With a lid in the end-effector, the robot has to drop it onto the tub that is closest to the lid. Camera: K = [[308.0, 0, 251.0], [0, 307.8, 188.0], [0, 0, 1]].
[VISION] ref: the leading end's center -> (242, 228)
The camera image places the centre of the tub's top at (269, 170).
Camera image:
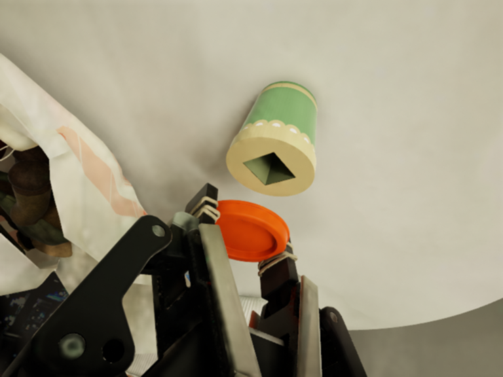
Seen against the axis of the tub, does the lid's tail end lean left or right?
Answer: Right
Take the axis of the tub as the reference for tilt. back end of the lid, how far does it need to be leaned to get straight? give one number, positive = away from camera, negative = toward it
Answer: +5°
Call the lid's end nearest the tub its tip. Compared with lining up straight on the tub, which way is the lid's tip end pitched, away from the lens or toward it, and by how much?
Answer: Away from the lens, 5°
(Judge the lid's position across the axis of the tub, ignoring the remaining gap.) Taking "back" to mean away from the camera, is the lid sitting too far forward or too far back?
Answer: too far back
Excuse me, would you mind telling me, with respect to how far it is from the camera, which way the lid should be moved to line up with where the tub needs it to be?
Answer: Nearer the camera
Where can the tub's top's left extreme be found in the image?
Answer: (225, 157)
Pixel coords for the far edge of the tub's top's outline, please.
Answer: (261, 193)
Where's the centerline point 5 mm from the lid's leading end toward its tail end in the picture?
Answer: (241, 236)
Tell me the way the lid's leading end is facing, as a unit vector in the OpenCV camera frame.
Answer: [0.17, -0.76, 0.63]
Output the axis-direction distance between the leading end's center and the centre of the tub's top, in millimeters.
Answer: 22.4 mm
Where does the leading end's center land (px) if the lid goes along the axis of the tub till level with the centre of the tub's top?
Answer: (252, 196)
